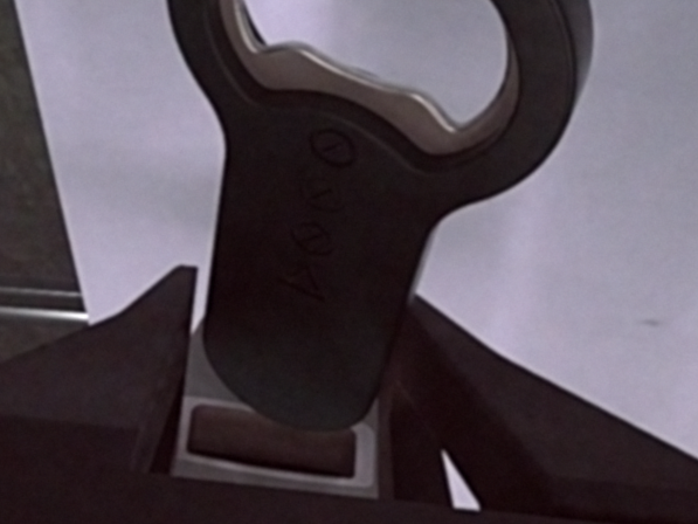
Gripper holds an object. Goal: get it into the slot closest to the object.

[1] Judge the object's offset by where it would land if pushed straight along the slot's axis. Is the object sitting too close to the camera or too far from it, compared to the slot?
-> Too close
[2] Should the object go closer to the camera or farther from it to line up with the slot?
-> Farther
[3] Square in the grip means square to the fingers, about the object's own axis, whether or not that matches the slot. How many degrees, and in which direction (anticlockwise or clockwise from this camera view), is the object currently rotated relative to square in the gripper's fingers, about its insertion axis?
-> 21°, clockwise
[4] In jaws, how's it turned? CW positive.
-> +21°
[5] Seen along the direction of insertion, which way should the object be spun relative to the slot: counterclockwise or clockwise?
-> It should be spun counterclockwise.
